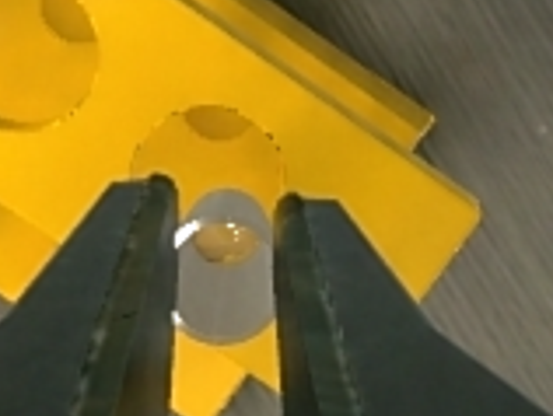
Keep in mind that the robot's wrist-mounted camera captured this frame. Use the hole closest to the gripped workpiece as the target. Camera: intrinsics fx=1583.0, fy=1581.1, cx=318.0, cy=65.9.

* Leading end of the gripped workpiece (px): (227, 227)
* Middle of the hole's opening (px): (208, 183)
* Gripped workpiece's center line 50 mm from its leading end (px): (224, 257)
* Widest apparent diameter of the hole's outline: 155 px
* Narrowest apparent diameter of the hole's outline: 150 px
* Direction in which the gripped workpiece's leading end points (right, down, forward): [-0.05, 0.04, 1.00]
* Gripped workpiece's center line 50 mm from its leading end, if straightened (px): (219, 334)
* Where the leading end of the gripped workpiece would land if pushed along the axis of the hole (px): (227, 222)

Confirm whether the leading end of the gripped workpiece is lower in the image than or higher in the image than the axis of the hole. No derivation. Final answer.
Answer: Lower

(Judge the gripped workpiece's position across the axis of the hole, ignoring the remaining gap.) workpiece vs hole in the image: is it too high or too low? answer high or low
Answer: low

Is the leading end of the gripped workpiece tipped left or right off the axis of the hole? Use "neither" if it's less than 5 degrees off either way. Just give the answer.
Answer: neither

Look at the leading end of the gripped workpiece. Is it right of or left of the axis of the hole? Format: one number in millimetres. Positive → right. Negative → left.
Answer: +2.7

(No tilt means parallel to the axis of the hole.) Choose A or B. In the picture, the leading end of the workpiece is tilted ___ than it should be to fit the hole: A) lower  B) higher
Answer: A

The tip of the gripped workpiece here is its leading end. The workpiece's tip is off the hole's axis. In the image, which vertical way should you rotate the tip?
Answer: Up
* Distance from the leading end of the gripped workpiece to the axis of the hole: 6.2 mm
